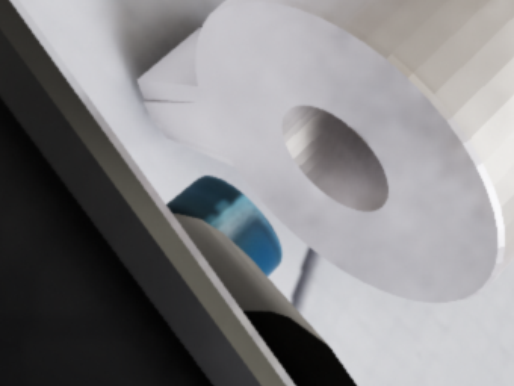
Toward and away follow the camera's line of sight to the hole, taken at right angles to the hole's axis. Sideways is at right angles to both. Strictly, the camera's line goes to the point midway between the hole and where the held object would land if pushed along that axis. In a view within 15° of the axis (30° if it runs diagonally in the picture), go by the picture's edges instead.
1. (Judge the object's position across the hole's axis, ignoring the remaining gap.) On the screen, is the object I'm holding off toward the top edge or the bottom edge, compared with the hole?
top
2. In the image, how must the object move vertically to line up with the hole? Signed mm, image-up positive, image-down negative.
-2.5 mm
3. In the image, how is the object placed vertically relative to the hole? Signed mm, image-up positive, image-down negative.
+2.5 mm
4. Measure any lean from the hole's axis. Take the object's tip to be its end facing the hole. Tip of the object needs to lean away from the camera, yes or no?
Yes
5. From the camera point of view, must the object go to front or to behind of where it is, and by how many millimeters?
To front, 0.9 mm
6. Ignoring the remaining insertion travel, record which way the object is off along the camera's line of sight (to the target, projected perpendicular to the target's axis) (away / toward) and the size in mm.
Away, 0.9 mm
